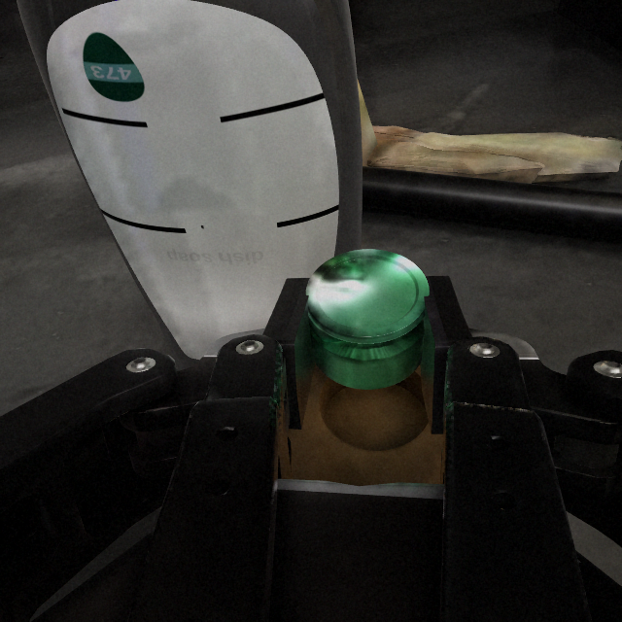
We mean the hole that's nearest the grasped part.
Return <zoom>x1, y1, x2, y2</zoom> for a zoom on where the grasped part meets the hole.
<zoom>230, 250, 470, 490</zoom>
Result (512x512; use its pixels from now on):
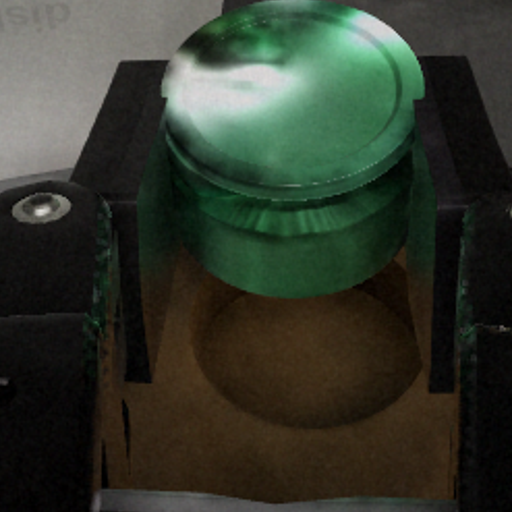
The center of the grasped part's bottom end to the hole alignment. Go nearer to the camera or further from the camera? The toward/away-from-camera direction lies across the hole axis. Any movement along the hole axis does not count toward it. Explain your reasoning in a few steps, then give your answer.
Bottom at [292, 196], hole at [308, 321]
Gap along the axis ≈ 23.5 mm
Pushed straight in, it lands at [294, 308]
Its miss has a component of 13.0 px further from the camera
Scale that way ≈ 5.94 px/mm
Offset = 13.0 / 5.94 = 2.2 mm
Answer: nearer
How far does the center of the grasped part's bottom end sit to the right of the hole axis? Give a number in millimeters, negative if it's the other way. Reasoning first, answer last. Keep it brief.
Bottom at [292, 196], hole at [308, 321]
Gap along the axis ≈ 23.5 mm
Pushed straight in, it lands at [294, 308]
Its miss has a component of 12.8 px to the left
Scale that way ≈ 7.25 px/mm
Offset = 12.8 / 7.25 = 1.8 mm
Answer: -1.8
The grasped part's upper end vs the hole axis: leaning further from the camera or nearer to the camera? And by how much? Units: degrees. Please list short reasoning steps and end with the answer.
If it were straight, the grasped part would be seen about 42° from end-on
It's seen about 39° from end-on
Its upper end leans 42 - 39 = 3° nearer to the camera, so its bottom points further from the camera
Answer: 3° nearer
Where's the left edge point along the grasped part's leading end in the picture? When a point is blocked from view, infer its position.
[170, 198]
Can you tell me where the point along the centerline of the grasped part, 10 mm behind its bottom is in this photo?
[290, 143]
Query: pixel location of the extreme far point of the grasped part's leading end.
[291, 106]
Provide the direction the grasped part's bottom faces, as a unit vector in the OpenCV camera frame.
[0.10, 0.67, 0.74]
